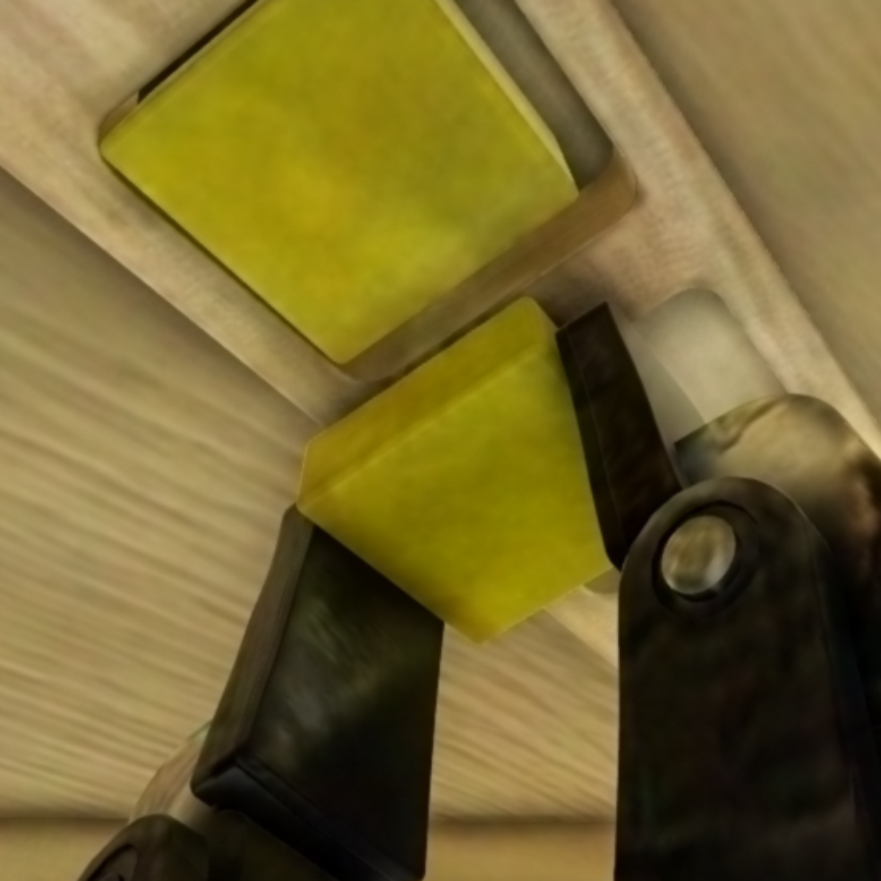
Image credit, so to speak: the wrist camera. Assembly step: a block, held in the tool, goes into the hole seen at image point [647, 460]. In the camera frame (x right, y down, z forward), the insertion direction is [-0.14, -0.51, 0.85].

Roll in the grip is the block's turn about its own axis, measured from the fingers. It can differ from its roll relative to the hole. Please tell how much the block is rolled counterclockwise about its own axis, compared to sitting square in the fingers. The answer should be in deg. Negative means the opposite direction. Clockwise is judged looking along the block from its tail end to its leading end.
0
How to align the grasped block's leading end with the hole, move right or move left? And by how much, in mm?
Right, 18.0 mm
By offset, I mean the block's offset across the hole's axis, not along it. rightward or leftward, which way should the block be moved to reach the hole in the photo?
rightward
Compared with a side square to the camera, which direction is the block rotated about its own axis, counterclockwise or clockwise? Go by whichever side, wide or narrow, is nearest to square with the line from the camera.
Counterclockwise
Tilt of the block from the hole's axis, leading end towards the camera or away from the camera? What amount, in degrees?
0°
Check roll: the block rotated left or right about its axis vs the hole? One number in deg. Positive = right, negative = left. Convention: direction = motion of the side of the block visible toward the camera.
1
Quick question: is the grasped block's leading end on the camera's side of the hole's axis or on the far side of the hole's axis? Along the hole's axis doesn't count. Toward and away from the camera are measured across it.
Camera's side
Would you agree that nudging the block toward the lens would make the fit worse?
Yes
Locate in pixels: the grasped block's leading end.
(496, 450)
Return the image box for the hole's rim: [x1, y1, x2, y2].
[433, 273, 840, 603]
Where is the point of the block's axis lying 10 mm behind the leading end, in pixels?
(504, 511)
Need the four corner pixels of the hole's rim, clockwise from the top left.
(433, 453), (707, 273), (840, 466), (601, 603)
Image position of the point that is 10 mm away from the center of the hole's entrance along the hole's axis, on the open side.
(668, 516)
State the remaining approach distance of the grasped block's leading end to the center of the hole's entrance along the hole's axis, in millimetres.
2.9 mm
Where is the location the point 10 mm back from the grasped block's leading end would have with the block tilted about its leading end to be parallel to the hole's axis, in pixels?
(503, 511)
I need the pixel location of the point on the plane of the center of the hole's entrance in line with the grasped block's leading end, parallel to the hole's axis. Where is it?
(494, 434)
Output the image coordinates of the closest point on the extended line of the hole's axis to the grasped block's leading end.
(653, 475)
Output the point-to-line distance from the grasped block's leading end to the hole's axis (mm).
20.8 mm
